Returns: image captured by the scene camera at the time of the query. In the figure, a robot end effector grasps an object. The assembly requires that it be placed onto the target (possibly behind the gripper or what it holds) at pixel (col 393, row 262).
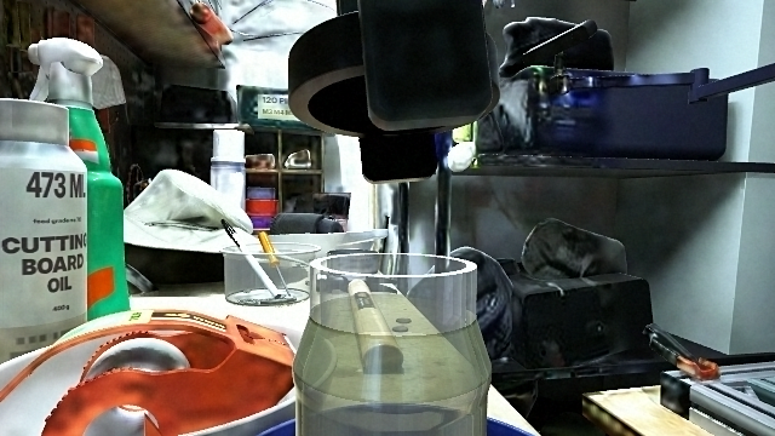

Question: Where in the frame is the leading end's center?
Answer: [393, 108]
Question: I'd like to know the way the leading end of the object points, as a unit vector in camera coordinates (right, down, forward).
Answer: [0.03, 0.99, -0.12]
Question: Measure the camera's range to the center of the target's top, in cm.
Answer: 11.2 cm
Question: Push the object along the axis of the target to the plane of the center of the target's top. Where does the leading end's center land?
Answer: [391, 263]
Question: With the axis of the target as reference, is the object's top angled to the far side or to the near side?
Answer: far side
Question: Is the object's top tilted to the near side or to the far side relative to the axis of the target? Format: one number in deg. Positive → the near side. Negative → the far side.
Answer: -9
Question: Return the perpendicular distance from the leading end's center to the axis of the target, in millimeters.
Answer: 0 mm
